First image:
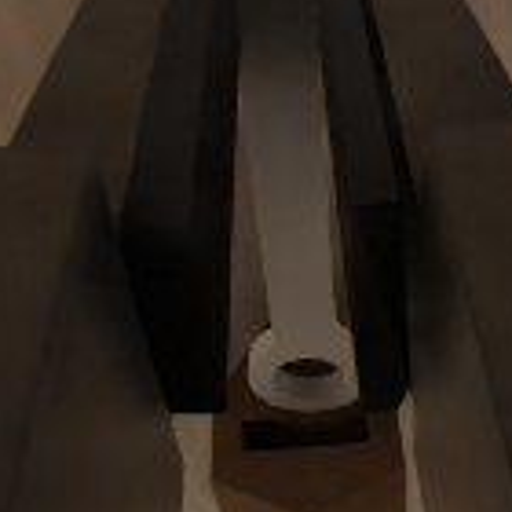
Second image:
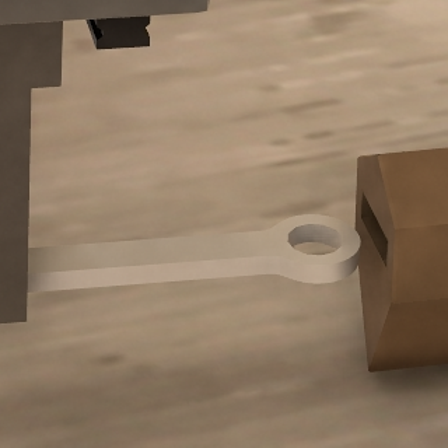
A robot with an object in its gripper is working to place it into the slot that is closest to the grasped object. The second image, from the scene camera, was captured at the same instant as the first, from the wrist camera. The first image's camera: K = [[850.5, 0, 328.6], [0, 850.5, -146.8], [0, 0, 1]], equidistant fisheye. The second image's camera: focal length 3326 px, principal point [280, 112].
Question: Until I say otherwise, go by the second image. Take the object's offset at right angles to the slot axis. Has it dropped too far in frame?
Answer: Yes

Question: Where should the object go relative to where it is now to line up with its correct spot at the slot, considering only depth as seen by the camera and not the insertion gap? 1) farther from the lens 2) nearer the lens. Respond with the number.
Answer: 2

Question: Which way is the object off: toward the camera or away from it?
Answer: Away from the camera, 3.1 mm.

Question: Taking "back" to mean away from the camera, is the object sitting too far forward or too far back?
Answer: too far back
